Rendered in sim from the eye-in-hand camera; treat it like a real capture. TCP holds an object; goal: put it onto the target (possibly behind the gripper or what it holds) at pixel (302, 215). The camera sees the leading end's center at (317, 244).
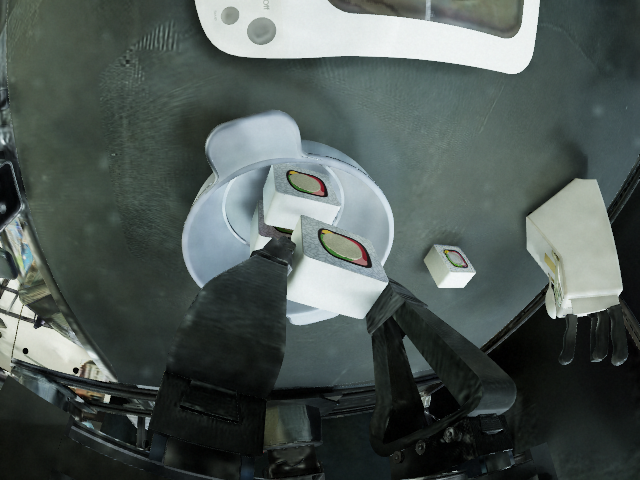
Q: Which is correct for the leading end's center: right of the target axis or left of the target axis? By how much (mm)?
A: Right, 4.1 mm

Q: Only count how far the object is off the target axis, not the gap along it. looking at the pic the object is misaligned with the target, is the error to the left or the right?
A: to the right

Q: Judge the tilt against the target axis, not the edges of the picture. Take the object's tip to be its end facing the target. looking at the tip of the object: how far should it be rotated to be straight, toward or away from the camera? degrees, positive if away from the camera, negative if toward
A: -14.8°

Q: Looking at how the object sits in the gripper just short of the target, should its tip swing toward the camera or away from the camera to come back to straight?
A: Its tip should swing 14.8° toward the camera.

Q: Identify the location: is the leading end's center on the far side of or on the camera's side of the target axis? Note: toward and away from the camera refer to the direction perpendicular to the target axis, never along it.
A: Far side

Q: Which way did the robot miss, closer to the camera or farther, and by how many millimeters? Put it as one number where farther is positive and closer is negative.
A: +16.7 mm

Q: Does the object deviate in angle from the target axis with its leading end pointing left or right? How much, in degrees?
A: Right, 3.1°

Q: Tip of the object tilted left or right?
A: Right
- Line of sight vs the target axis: 38.4°
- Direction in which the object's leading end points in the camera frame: [-0.09, -0.48, 0.87]
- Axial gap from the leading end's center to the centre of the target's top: 7.2 mm
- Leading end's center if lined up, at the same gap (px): (304, 224)
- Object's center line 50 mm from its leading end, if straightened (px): (337, 321)
